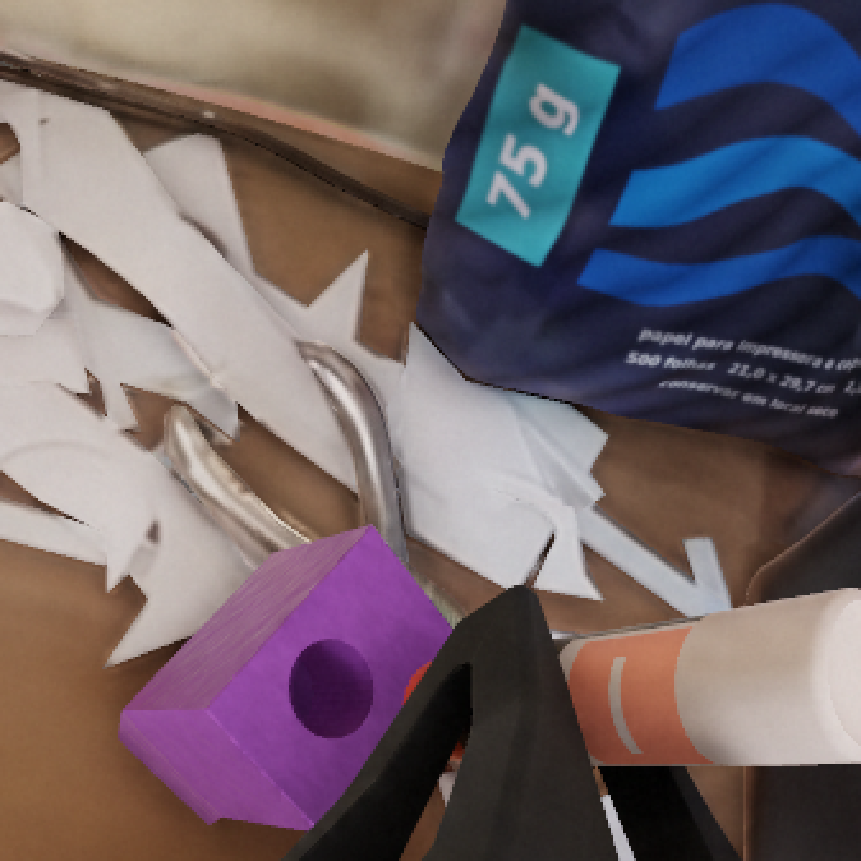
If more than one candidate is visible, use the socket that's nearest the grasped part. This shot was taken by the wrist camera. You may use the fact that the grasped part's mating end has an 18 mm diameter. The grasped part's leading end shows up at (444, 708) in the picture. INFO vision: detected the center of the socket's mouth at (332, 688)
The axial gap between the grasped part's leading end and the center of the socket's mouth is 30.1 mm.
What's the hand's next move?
Swing the grasped part's tail end 7 deg to the far side, pivoting on its leading end. Move the grasped part 4.6 mm toward the top of the picture and 2.3 mm to the near side. Then guide it straight in.

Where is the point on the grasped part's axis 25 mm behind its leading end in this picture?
(537, 703)

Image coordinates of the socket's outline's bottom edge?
(335, 739)

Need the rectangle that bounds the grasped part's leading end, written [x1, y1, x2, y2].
[400, 658, 486, 759]

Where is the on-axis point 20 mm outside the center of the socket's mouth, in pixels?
(395, 684)

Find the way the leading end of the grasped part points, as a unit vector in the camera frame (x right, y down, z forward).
[-0.55, 0.21, 0.81]

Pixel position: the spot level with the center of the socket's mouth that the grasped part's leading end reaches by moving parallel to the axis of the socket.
(343, 712)

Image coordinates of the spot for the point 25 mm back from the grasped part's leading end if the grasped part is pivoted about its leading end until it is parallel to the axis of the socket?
(552, 703)

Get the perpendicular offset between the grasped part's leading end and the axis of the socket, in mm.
5.1 mm
